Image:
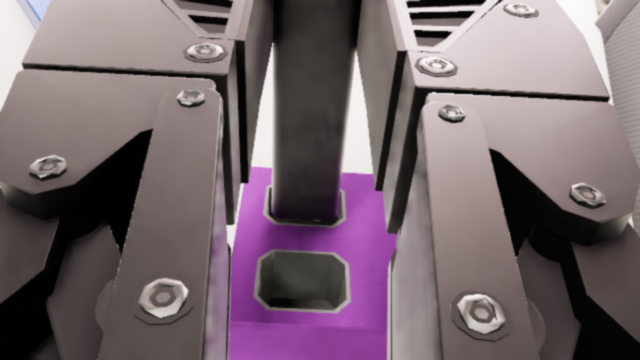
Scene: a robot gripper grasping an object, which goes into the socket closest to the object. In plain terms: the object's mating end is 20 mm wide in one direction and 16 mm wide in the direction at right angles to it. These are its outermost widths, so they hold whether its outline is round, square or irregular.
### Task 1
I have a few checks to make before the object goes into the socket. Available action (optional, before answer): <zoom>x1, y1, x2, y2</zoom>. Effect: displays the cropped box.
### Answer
<zoom>160, 0, 480, 320</zoom>
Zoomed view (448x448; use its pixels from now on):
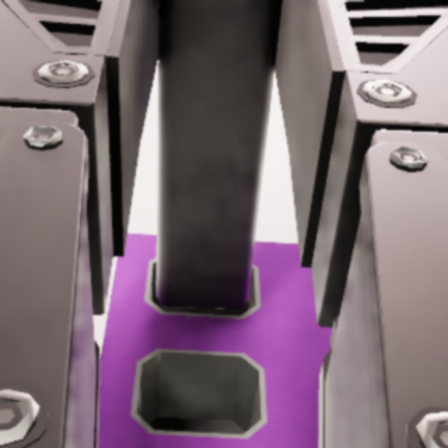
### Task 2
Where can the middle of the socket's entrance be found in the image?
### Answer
(203, 283)
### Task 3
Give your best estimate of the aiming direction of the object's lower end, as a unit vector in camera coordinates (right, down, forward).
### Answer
[-0.06, 0.78, 0.63]
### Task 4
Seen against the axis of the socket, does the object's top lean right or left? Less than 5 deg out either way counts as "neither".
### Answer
neither
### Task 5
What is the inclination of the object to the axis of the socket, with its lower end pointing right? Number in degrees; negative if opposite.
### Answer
1
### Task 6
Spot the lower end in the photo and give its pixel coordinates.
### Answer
(202, 292)
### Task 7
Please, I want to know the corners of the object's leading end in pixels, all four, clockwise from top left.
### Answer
(166, 271), (239, 275), (240, 314), (162, 310)
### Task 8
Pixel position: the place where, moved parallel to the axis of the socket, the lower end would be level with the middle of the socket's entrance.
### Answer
(201, 297)
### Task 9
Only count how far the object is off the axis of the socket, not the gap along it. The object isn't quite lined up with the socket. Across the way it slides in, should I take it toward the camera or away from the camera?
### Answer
away
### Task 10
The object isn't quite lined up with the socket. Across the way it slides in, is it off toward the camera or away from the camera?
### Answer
toward
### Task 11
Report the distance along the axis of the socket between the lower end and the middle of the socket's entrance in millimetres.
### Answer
1.5 mm
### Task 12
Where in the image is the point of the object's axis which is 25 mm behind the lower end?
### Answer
(207, 201)
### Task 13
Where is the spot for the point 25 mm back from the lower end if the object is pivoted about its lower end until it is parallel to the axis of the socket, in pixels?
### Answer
(210, 201)
